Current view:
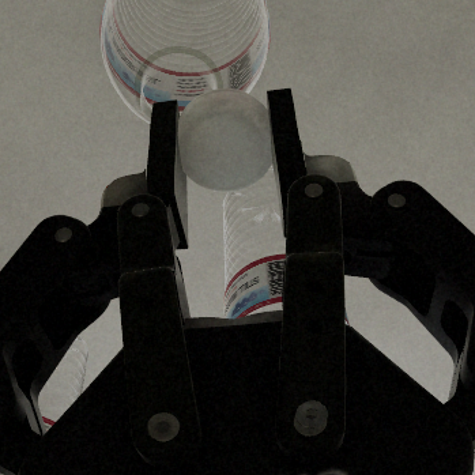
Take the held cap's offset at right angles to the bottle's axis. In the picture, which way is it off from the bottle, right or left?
right
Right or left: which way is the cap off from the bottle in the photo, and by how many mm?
Right, 14 mm
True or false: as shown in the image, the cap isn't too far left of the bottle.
True
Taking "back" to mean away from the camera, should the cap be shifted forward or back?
forward
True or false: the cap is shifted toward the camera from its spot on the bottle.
False
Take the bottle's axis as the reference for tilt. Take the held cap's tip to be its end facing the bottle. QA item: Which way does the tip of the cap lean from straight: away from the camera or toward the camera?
The tip leans 6° away from the camera.
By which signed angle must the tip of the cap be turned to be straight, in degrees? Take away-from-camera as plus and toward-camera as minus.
-6°
